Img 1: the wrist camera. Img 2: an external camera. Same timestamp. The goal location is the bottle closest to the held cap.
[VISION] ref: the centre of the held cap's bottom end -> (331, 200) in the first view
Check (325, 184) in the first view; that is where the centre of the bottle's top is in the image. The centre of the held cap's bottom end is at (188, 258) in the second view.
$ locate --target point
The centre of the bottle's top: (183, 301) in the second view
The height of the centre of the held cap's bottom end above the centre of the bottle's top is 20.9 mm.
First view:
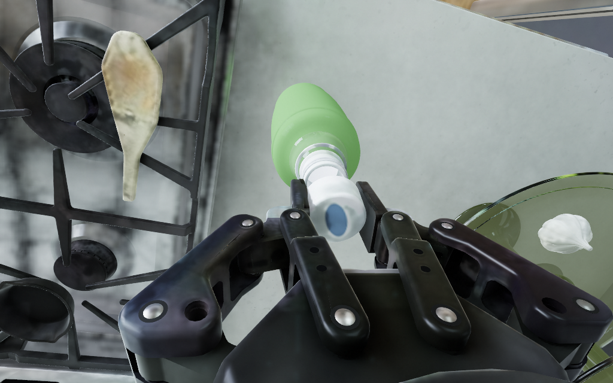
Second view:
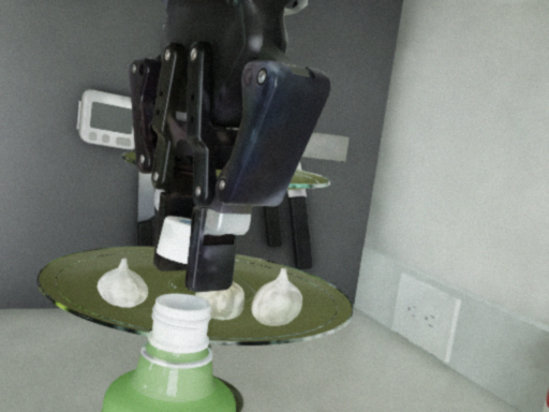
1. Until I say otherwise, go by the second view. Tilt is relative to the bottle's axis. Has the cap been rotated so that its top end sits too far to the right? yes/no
yes
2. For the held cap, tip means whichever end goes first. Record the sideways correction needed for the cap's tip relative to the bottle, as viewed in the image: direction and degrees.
Right, 6°
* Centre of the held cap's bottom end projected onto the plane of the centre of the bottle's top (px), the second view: (183, 301)
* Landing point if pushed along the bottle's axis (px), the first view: (325, 183)
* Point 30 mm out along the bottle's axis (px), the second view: (190, 239)
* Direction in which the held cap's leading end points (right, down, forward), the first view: [-0.08, -0.55, 0.83]
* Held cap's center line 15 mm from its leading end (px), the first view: (335, 218)
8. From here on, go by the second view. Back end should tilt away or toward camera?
toward
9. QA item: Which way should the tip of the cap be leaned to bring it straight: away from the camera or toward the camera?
The tip should be leaned 4° away from the camera.
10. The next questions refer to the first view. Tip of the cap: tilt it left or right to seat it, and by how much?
Left by 2°
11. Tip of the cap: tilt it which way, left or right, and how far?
2° to the left
